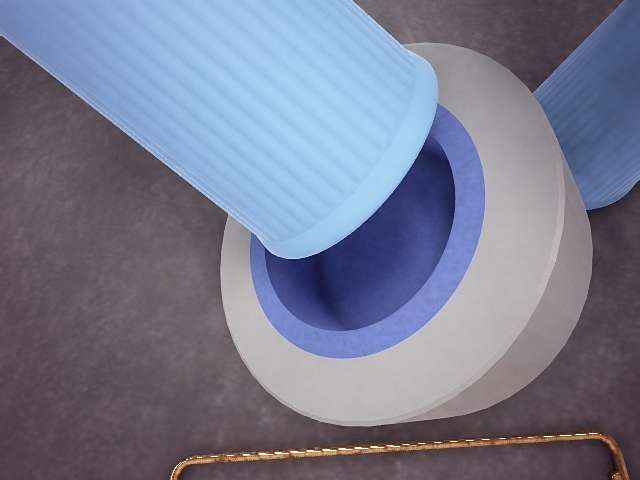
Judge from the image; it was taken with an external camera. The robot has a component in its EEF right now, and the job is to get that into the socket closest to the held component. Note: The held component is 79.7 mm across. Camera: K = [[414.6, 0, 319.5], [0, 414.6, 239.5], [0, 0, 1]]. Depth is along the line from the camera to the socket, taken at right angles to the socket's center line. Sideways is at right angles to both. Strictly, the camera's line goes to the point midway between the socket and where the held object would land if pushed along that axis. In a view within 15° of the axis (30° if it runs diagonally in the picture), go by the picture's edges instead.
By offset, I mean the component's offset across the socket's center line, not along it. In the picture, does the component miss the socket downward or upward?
It misses upward in the picture.
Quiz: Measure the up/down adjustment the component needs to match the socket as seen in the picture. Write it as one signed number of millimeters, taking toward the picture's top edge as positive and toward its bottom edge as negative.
-17 mm
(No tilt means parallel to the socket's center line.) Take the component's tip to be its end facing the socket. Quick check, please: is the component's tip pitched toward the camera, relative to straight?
Yes
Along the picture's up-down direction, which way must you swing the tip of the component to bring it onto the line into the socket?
Upward
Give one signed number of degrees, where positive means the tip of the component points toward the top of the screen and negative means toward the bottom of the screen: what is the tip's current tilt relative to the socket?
-5
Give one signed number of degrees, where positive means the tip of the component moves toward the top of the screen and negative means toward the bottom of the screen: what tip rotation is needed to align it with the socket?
5
